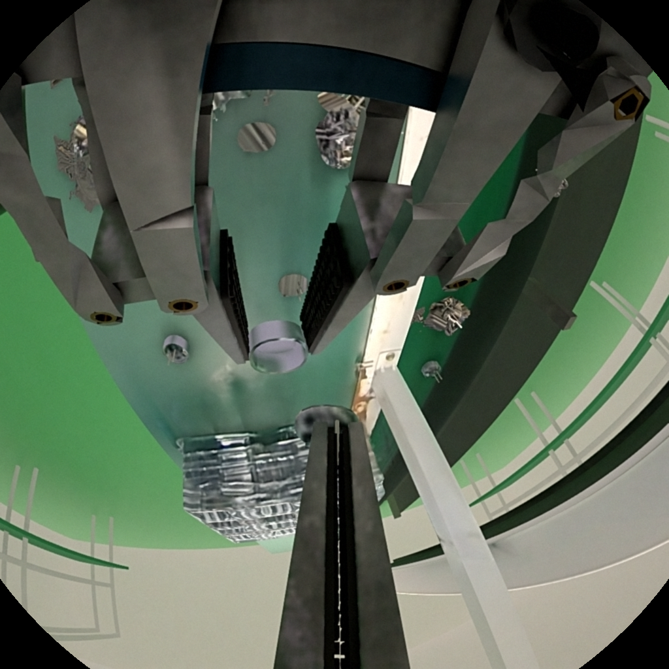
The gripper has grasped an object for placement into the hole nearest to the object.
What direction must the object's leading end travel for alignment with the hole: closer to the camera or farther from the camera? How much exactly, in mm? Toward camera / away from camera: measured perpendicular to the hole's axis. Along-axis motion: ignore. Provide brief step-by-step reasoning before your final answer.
Leading end at [327, 425], hole at [279, 356]
Gap along the axis ≈ 38.6 mm
Pushed straight in, it lands at [306, 353]
Its miss has a component of 2.8 px farther from the camera
Scale that way ≈ 1.55 px/mm
Offset = 2.8 / 1.55 = 1.8 mm
=> closer, 1.8 mm
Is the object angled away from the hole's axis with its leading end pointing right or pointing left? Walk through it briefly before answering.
Leading end at [327, 425]
10 mm back along its center line: [326, 444]
If it were straight, that would be at [334, 449]
The difference has a component of 6.5 px left
At about 2.89 px/mm, that's 6.5 / 2.89 = 2.2 mm
Its back end leans asin(2.2 / 10) = 13° that way, so its leading end points right
=> right
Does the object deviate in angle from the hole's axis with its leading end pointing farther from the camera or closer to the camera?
farther
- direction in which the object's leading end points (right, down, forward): [0.00, -0.38, 0.93]
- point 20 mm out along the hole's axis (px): [285, 391]
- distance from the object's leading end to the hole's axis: 12.4 mm
